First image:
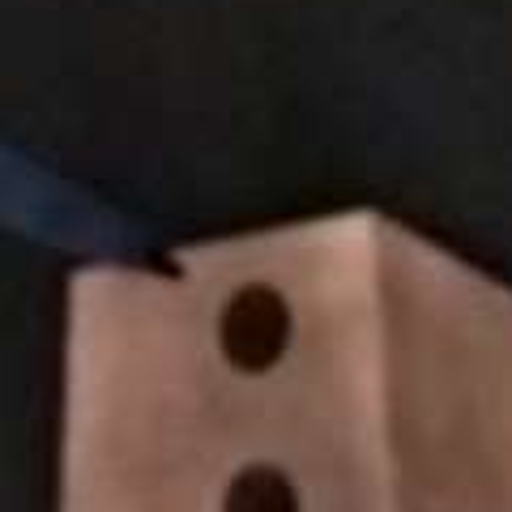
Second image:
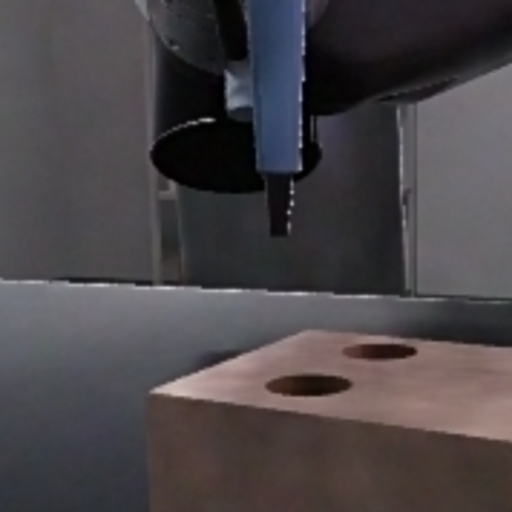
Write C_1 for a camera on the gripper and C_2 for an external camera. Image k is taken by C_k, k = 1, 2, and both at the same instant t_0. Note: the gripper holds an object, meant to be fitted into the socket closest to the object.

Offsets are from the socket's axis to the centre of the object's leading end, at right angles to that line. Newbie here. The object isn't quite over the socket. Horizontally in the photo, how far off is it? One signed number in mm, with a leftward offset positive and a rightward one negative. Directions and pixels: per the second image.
+3.6 mm
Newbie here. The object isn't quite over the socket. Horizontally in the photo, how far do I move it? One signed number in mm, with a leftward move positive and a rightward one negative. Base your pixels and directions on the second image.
-3.6 mm
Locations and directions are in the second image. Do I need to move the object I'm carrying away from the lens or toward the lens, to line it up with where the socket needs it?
I need to move it toward the lens.
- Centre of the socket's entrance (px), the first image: [254, 327]
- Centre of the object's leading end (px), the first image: [178, 272]
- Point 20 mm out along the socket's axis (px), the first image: [154, 276]
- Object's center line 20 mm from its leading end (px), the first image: [69, 220]
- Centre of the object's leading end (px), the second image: [279, 235]
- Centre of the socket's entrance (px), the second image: [308, 385]
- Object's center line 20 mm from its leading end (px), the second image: [277, 87]
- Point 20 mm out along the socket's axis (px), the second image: [305, 241]
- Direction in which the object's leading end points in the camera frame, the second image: [0.01, 0.99, 0.15]
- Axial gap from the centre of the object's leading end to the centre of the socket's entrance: 20.5 mm
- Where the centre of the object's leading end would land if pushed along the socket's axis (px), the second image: [283, 381]
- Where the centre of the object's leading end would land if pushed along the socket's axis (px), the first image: [281, 326]
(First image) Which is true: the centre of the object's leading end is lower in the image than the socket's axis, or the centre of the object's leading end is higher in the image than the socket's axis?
Higher
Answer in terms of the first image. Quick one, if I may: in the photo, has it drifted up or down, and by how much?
Up, 1.8 mm
